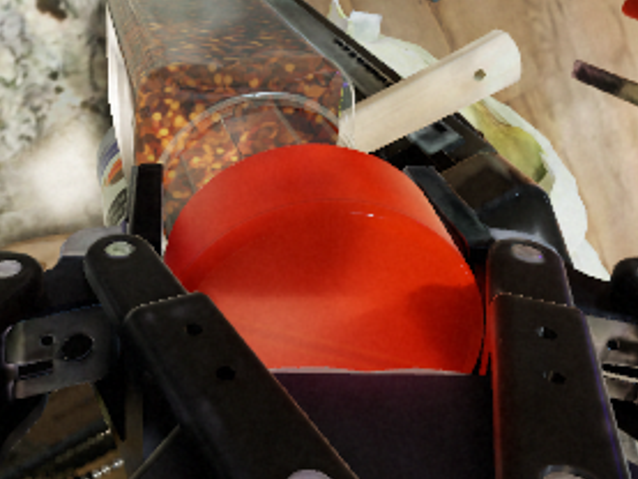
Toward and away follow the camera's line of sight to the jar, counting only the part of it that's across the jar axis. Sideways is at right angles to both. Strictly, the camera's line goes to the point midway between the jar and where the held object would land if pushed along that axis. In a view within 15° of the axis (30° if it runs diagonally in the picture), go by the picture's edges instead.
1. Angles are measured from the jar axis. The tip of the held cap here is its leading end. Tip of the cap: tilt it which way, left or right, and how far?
9° to the left
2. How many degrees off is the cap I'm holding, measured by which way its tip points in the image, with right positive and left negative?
9°
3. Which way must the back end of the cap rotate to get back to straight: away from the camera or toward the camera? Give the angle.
Away from the camera, 5°
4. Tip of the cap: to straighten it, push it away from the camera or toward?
Toward
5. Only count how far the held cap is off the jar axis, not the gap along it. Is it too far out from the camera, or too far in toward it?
Too far in toward the camera, 2 mm.
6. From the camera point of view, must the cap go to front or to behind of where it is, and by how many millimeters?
To behind, 2 mm
